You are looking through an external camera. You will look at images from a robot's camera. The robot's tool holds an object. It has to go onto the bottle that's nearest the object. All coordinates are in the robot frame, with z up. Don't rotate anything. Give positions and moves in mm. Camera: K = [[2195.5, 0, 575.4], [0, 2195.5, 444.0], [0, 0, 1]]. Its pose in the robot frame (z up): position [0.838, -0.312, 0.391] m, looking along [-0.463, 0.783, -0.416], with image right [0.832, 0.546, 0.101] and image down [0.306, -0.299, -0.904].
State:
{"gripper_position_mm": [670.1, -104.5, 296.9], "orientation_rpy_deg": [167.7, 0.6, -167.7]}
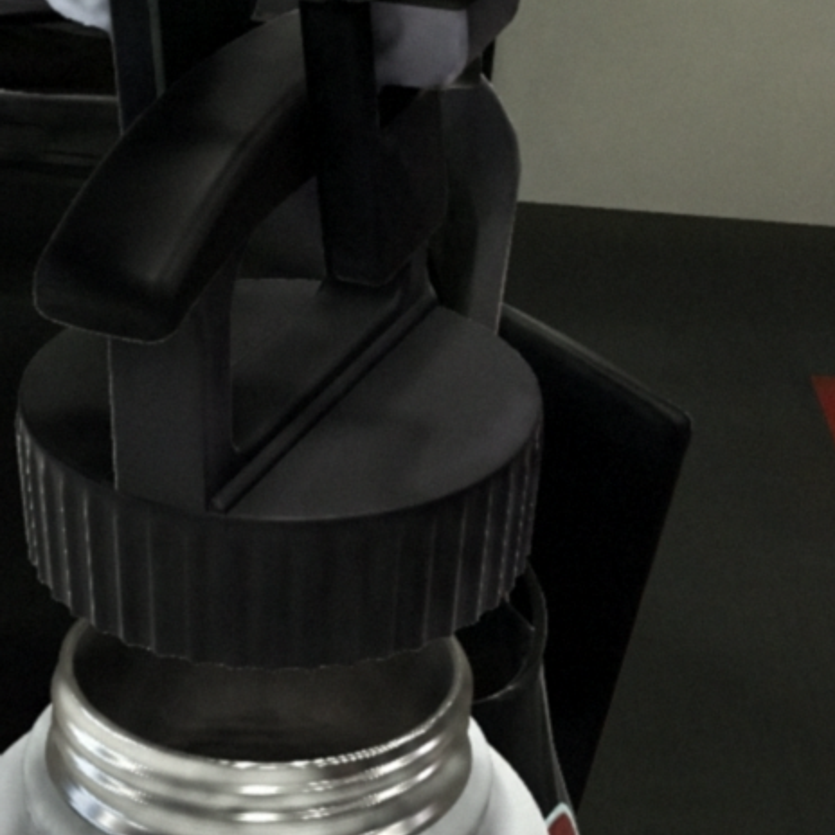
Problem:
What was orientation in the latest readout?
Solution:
[167.7, 0.6, -167.7]
